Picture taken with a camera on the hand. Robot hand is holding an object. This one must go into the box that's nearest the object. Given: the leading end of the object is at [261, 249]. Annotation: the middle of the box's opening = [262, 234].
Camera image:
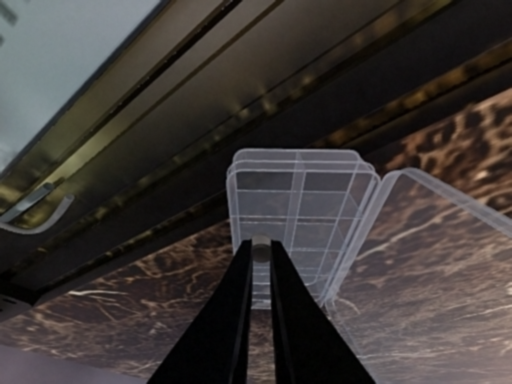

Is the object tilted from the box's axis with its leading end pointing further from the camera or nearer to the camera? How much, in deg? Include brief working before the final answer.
If it were straight, the object would be seen about 54° from end-on
It's seen about 50° from end-on
Its back end leans 54 - 50 = 4° nearer to the camera, so its leading end points further from the camera
Final answer: Further, 4°

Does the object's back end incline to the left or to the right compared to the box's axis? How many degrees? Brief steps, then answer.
Leading end at [261, 249]
10 mm back along its center line: [261, 266]
If it were straight, that would be at [261, 267]
The difference has a component of 0.2 px to the left
At about 2.1 px/mm, that's 0.2 / 2.1 = 0.1 mm
Its back end leans asin(0.1 / 10) = 1° that way, so its leading end points to the right
Final answer: Left, 1°

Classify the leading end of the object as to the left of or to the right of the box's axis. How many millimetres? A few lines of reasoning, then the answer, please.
Leading end at [261, 249], box at [262, 234]
Gap along the axis ≈ 2.9 mm
Pushed straight in, it lands at [261, 244]
Its miss has a component of 1.4 px to the left
Scale that way ≈ 1.94 px/mm
Offset = 1.4 / 1.94 = 0.7 mm
Final answer: Left, 0.7 mm

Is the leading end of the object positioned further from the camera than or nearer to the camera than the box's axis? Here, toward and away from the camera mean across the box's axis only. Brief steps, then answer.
Leading end at [261, 249], box at [262, 234]
Gap along the axis ≈ 2.9 mm
Pushed straight in, it lands at [261, 244]
Its miss has a component of 10.5 px further from the camera
Scale that way ≈ 1.25 px/mm
Offset = 10.5 / 1.25 = 8.4 mm
Final answer: Further
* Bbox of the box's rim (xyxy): [231, 216, 295, 249]
